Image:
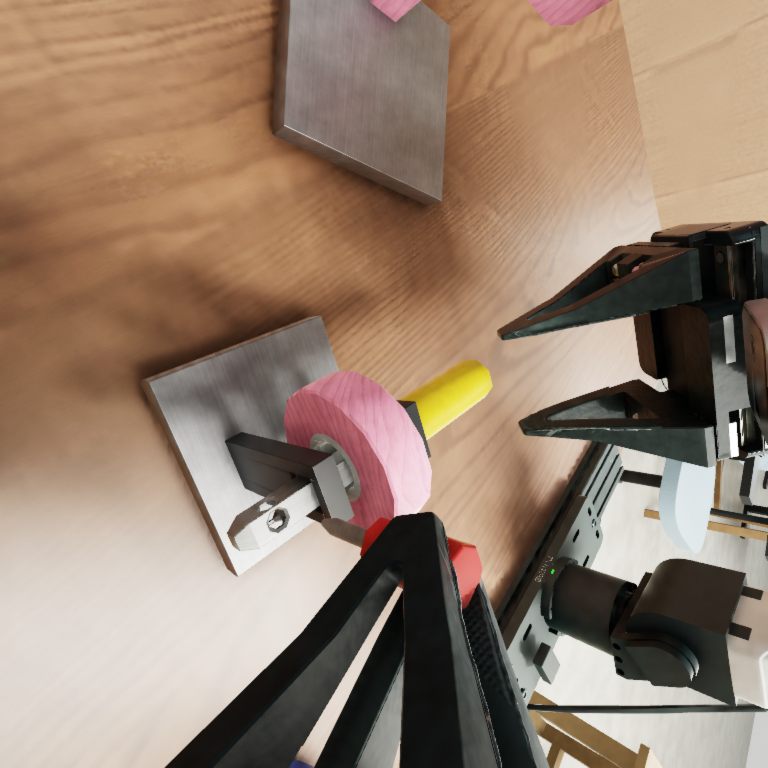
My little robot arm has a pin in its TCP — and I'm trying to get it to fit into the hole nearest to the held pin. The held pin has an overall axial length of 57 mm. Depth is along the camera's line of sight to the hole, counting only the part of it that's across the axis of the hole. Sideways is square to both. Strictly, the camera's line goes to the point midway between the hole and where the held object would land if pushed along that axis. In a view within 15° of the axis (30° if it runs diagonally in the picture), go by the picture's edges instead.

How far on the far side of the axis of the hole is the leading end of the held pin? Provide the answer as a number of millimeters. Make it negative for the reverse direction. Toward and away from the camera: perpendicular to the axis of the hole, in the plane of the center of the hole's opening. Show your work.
Leading end at (323, 522), hole at (278, 519)
Gap along the axis ≈ 24.3 mm
Pushed straight in, it lands at (287, 505)
Its miss has a component of 1.2 px away from the camera
Scale that way ≈ 2.29 px/mm
Offset = 1.2 / 2.29 = 0.5 mm
Final answer: +0.5

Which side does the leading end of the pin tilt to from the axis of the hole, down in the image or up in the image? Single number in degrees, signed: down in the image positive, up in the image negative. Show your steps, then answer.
Leading end at (323, 522)
50 mm back along its center line: (442, 569)
If it were straight, that would be at (438, 574)
The difference has a component of 6.6 px up in the image
At about 4.28 px/mm, that's 6.6 / 4.28 = 1.5 mm
Its tail end leans asin(1.5 / 50) = 2° that way, so its leading end points down in the image
Final answer: +2

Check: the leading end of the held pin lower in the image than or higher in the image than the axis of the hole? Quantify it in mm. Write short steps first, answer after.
Leading end at (323, 522), hole at (278, 519)
Gap along the axis ≈ 24.3 mm
Pushed straight in, it lands at (287, 505)
Its miss has a component of 16.4 px up in the image
Scale that way ≈ 2.89 px/mm
Offset = 16.4 / 2.89 = 5.7 mm
Final answer: Higher, 5.7 mm
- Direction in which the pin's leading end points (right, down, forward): [-0.68, 0.00, 0.73]
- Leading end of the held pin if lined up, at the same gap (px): (314, 538)
